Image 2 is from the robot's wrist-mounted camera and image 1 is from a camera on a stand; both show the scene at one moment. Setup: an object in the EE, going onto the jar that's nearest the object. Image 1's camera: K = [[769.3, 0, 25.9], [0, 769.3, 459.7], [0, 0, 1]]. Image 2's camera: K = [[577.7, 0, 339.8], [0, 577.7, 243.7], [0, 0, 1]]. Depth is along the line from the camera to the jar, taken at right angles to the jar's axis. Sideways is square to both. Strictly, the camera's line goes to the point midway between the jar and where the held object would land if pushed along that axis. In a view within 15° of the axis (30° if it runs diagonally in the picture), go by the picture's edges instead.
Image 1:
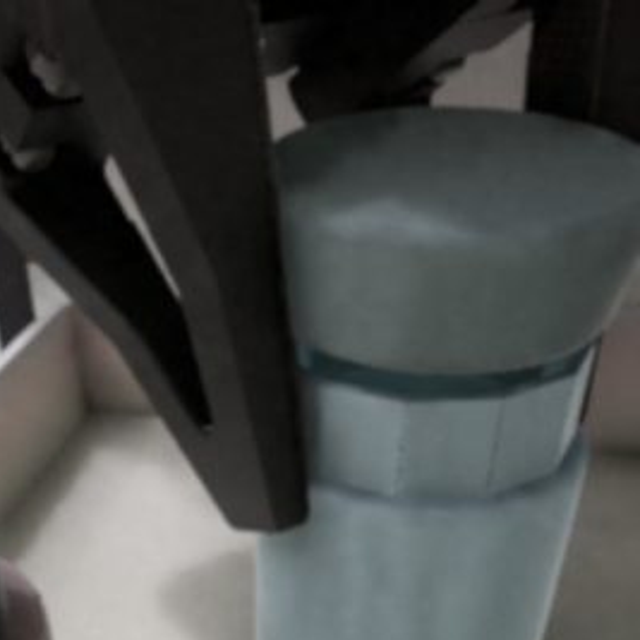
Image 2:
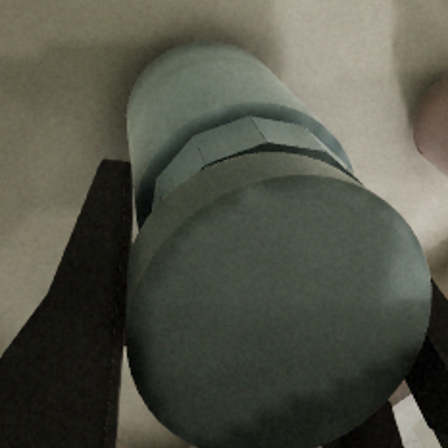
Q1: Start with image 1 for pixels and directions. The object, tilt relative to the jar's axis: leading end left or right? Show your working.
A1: Leading end at (413, 286)
10 mm back along its center line: (431, 209)
If it were straight, that would be at (421, 207)
The difference has a component of 9.6 px right
At about 9.43 px/mm, that's 9.6 / 9.43 = 1.0 mm
Its rear end leans asin(1.0 / 10) = 6° that way, so its leading end points left
Answer: left
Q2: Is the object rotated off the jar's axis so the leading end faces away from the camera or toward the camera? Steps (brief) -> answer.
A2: If it were straight, the object would be seen about 69° from end-on
It's seen about 63° from end-on
Its rear end leans 69 - 63 = 6° toward the camera, so its leading end points away from the camera
Answer: away
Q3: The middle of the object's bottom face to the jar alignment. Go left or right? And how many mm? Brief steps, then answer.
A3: Leading end at (413, 286), jar at (420, 333)
Gap along the axis ≈ 4.8 mm
Pushed straight on, it lands at (409, 322)
Its miss has a component of 11.5 px left
Scale that way ≈ 8.73 px/mm
Offset = 11.5 / 8.73 = 1.3 mm
Answer: right, 1.3 mm
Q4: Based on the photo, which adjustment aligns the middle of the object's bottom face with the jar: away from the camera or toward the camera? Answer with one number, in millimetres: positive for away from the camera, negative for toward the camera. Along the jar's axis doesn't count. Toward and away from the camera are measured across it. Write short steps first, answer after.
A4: Image 1: leading end at (413, 286), jar at (420, 333)
Image 2: leading end at (265, 283), jar at (271, 250)
Let g be the gap along the axis, d the offset away from image 1's camera, and s the offset to the right in image 1
s ≈ -1.3 mm
In image 1 it looks 5.8 mm out along the axis: 0.91 g + 0.41 d = 5.8
In image 2 it looks -3.1 mm across the axis (right is positive): -0.98 d - 0.21 s = -3.1
Solving: g = 4.8 mm, d = 3.4 mm
Answer: -3.4
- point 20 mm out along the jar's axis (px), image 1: (438, 168)
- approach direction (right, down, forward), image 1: [0.16, 0.84, 0.52]
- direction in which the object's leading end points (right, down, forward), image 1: [0.11, 0.77, 0.63]
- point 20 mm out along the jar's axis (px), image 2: (307, 323)
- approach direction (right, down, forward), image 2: [-0.33, -0.48, 0.81]
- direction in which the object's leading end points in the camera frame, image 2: [-0.36, -0.35, 0.86]
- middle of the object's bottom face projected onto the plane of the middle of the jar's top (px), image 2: (259, 267)
